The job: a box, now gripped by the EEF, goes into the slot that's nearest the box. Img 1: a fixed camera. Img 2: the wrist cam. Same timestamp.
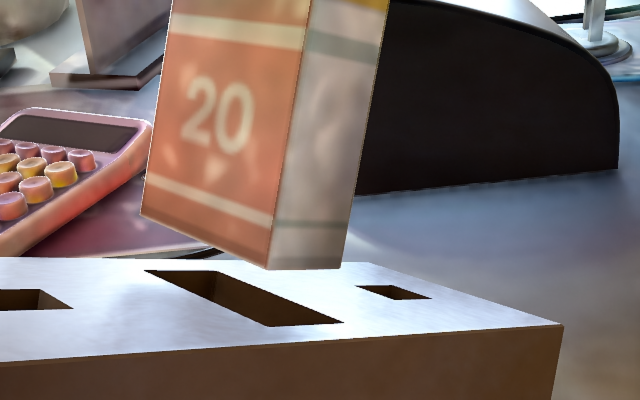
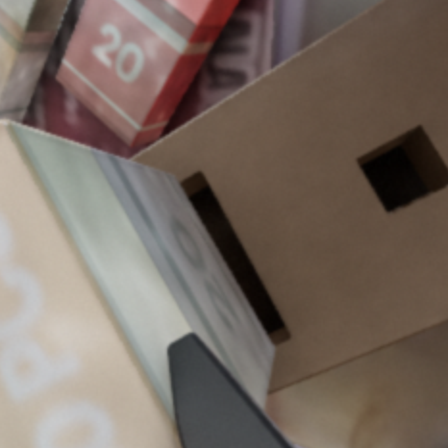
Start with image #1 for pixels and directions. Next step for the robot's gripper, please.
Swing the box's rear end 2.3 deg to the far side, pivoting on its leading end. Move the box 3.1 mm right and 2.5 mm to the far side. Then push it straight in.
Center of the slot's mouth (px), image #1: (238, 295)
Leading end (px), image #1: (234, 240)
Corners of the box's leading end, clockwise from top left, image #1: (137, 215), (209, 217), (342, 269), (267, 271)
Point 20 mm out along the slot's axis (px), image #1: (250, 218)
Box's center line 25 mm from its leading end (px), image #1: (251, 142)
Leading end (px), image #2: (187, 280)
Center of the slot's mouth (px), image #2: (208, 270)
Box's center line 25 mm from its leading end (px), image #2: (164, 293)
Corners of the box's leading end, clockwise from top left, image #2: (105, 217), (174, 173), (276, 350), (200, 386)
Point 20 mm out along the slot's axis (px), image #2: (195, 275)
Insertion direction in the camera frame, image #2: [0.35, -0.03, 0.94]
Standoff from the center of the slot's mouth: 14.0 mm
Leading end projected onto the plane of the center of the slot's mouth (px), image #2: (197, 277)
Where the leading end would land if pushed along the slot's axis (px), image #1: (226, 295)
